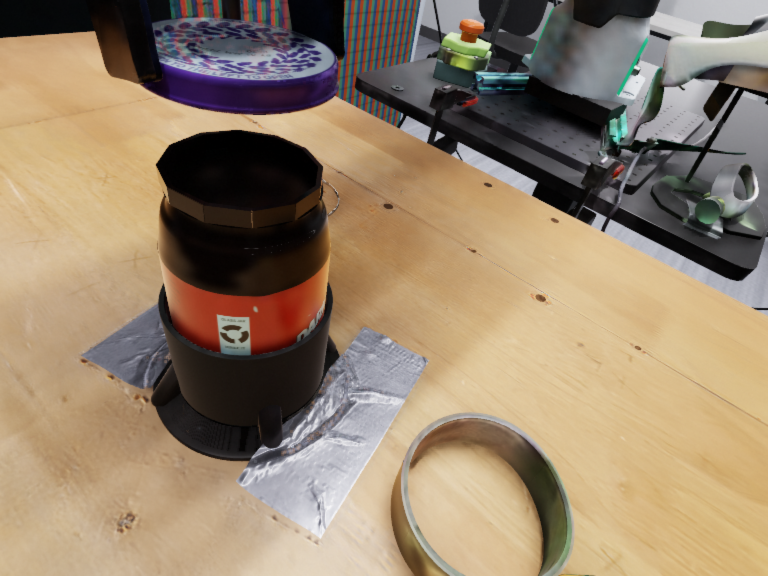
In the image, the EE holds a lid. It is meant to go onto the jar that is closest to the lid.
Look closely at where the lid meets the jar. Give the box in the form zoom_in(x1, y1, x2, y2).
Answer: zoom_in(120, 10, 410, 300)
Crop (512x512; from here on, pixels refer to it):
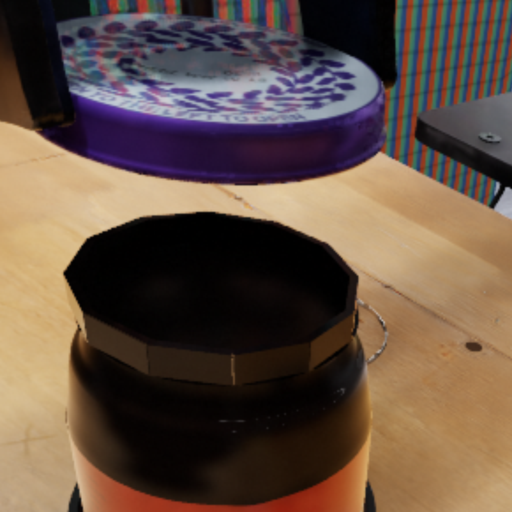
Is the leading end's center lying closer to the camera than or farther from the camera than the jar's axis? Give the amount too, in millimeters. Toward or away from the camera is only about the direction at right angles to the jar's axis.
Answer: Farther, 5 mm
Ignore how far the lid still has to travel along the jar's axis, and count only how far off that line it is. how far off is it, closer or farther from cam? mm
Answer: farther, 5 mm
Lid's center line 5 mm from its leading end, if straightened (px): (212, 87)
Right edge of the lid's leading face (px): (384, 128)
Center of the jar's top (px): (219, 274)
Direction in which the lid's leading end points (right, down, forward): [-0.16, 0.73, 0.66]
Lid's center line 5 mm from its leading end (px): (211, 86)
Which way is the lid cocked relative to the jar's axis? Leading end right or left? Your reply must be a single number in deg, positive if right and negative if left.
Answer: 1.0
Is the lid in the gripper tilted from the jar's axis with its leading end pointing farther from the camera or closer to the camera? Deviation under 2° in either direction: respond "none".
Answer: none
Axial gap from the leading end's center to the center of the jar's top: 31 mm
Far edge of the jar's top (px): (217, 211)
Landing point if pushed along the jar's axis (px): (218, 262)
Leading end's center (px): (213, 114)
